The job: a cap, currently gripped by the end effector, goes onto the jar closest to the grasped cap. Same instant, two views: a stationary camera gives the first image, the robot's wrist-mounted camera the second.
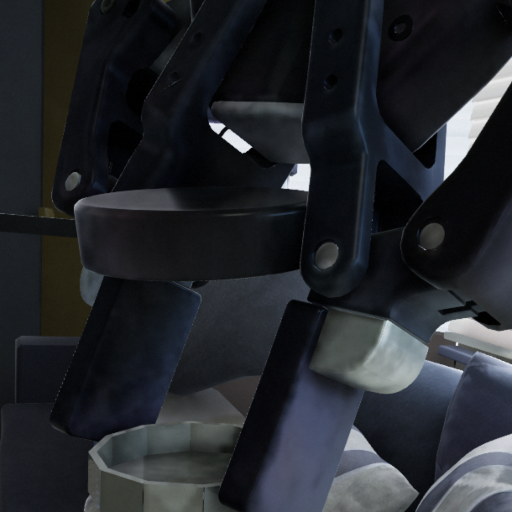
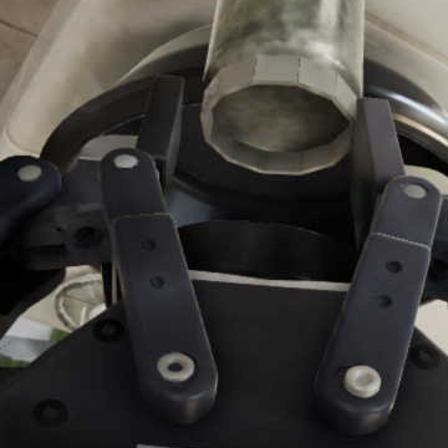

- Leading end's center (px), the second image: (258, 258)
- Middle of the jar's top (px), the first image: (196, 450)
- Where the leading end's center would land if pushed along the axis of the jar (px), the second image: (272, 123)
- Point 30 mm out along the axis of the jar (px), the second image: (267, 237)
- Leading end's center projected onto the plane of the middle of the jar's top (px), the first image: (201, 444)
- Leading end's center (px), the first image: (208, 256)
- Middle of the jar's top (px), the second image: (278, 131)
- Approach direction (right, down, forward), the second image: [0.10, -0.82, 0.57]
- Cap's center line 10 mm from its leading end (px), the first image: (204, 202)
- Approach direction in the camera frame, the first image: [-0.09, 0.98, 0.20]
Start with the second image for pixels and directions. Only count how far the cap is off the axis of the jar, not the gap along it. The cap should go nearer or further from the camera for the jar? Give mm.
Further, 3 mm.
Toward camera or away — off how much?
3 mm toward the camera.
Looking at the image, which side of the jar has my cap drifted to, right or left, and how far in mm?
Left, 2 mm
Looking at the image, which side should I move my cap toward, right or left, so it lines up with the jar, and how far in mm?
Right, 2 mm
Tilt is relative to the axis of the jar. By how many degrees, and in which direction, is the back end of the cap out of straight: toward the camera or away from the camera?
8.8°, away from the camera
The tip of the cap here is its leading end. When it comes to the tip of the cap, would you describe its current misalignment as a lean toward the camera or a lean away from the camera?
Toward
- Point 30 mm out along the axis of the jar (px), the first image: (201, 296)
